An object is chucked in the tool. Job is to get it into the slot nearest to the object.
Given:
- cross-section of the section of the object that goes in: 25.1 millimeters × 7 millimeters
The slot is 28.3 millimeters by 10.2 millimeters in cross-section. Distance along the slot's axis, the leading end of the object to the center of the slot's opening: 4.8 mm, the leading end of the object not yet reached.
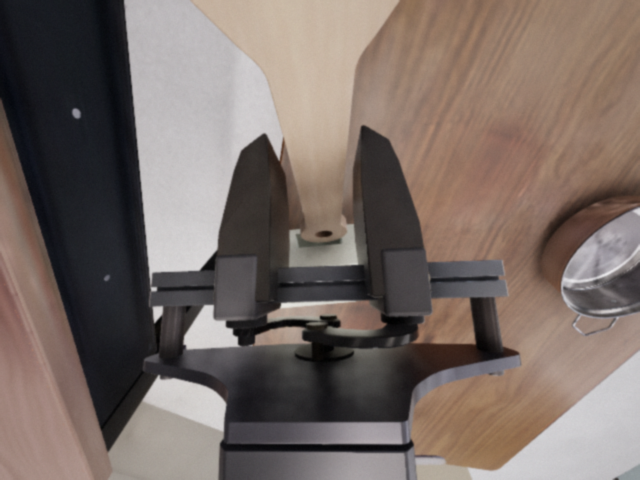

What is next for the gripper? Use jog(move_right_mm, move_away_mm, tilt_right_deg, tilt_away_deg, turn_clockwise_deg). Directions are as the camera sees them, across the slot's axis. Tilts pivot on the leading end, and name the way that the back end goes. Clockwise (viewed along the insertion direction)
jog(-3.4, 2.2, 0, 13, 0)
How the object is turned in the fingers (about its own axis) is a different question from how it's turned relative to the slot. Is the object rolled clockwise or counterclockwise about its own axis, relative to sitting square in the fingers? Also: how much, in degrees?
4.1° counterclockwise
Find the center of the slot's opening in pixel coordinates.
[318, 238]
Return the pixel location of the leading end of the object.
[324, 236]
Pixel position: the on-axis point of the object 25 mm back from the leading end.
[322, 218]
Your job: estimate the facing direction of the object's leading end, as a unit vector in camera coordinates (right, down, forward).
[0.05, 0.34, 0.94]
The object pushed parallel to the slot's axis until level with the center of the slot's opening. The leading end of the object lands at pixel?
[324, 241]
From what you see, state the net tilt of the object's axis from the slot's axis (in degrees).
13.4
